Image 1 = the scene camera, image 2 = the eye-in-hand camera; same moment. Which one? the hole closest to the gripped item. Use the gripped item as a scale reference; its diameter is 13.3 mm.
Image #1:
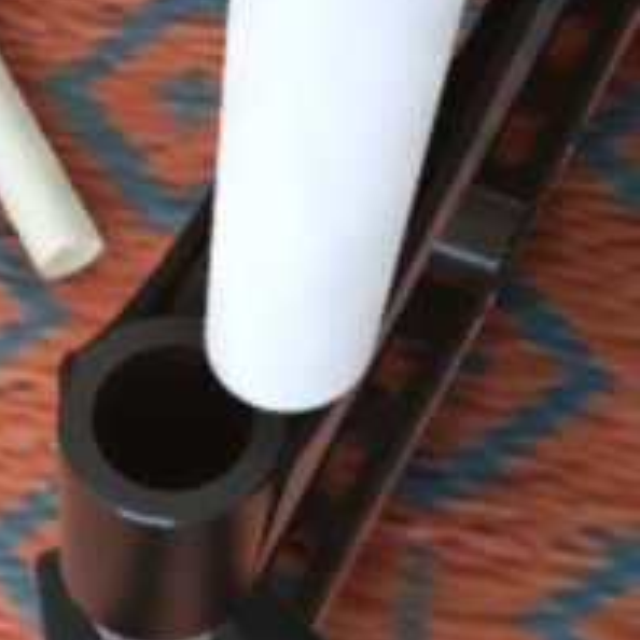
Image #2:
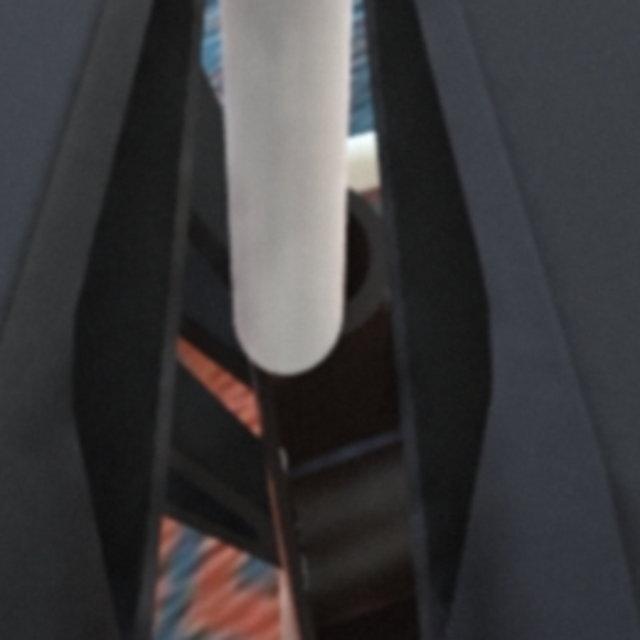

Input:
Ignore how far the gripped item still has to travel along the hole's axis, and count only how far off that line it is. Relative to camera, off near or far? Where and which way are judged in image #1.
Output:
Far
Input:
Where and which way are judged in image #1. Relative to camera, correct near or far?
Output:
Near
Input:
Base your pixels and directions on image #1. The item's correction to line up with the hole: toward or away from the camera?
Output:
Toward
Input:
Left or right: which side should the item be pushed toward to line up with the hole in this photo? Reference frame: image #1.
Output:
left
